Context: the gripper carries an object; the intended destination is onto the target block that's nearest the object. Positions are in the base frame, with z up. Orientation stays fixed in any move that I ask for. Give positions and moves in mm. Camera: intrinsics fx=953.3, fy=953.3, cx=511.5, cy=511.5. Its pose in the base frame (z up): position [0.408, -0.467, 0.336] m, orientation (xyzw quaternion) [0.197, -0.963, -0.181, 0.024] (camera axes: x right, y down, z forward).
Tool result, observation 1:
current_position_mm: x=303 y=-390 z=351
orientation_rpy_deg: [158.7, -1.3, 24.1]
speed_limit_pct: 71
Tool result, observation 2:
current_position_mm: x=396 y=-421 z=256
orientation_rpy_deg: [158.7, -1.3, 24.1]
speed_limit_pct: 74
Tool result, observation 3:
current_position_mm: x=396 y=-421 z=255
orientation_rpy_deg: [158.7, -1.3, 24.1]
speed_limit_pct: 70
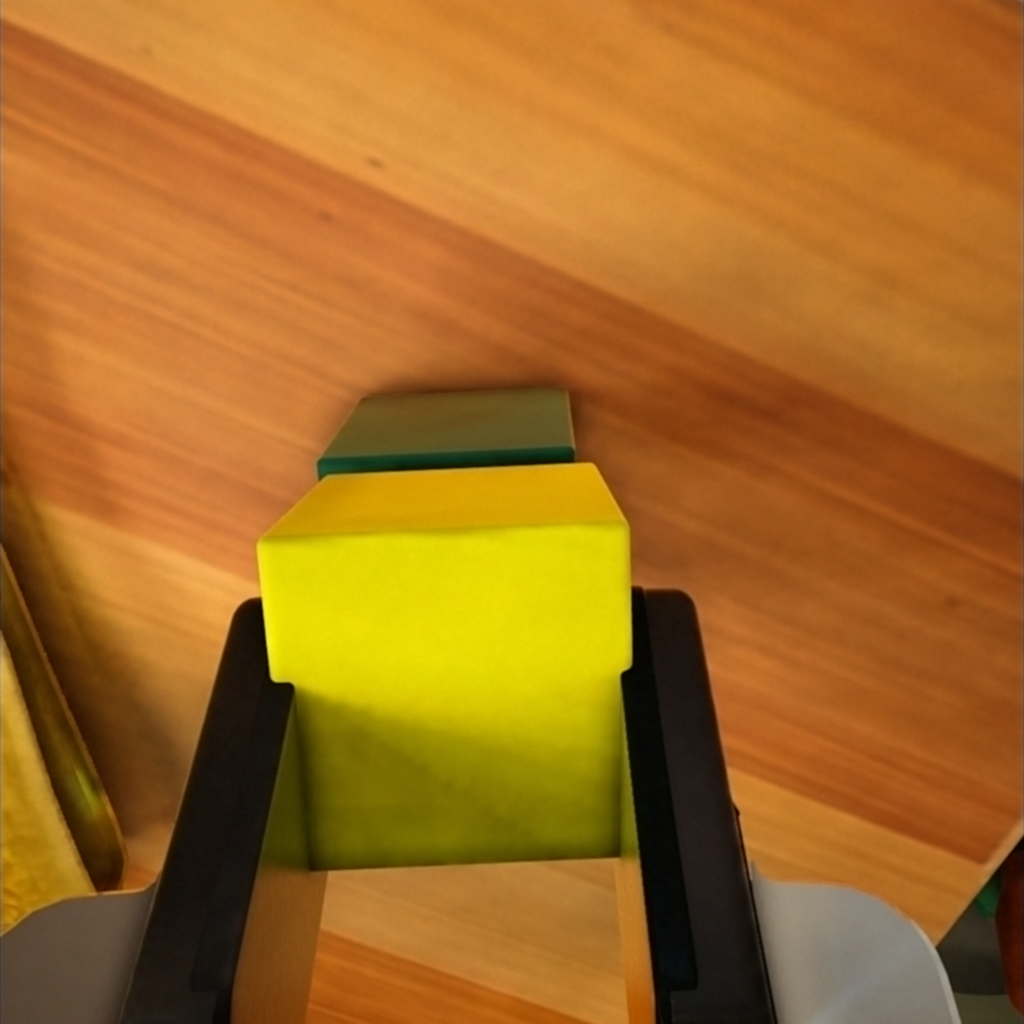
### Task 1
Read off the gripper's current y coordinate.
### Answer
-421 mm
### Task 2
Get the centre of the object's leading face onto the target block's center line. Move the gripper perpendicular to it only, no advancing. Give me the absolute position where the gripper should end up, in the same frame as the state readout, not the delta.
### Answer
x=398 y=-420 z=255
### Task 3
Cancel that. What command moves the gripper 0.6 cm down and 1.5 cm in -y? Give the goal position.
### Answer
x=396 y=-436 z=249
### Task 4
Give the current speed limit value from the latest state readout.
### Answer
70%
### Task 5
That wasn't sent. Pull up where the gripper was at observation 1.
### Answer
x=303 y=-390 z=351
